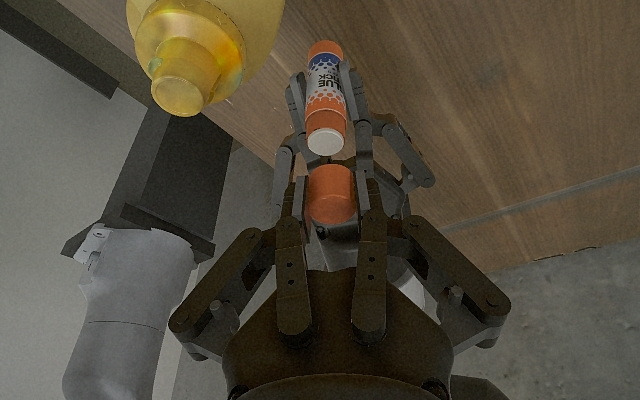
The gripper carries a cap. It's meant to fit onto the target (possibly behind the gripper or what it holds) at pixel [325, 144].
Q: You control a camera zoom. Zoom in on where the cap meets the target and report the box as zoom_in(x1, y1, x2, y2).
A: zoom_in(260, 90, 390, 220)
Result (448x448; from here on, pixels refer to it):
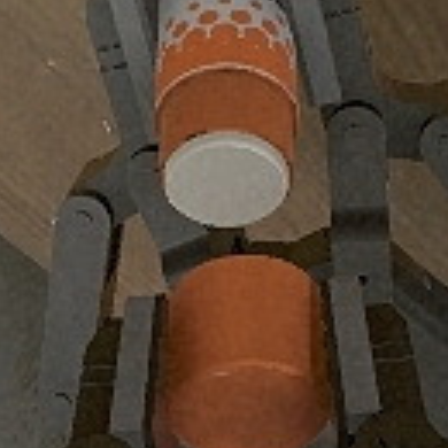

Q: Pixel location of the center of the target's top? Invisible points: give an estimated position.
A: (227,188)

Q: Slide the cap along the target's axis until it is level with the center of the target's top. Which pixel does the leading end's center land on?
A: (243,219)

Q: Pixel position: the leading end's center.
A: (245,308)

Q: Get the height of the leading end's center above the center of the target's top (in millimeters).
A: 21.4 mm

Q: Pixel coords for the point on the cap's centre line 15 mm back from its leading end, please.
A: (247,374)

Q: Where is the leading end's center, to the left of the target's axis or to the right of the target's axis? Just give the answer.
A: Right

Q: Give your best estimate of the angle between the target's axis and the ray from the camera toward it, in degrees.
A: 46°

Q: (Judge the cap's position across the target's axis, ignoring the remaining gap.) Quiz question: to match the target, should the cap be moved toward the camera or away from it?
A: Toward it

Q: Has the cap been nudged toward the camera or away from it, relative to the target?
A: Away from it

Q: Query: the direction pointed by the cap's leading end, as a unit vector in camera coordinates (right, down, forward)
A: [0.00, -0.78, 0.63]

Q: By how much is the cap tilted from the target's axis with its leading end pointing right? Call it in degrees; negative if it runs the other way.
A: 0

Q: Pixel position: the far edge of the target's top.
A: (228,230)

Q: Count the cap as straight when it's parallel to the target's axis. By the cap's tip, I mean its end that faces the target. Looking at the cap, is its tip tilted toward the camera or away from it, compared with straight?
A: away

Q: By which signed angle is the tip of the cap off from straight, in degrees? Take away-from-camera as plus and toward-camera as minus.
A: +4°
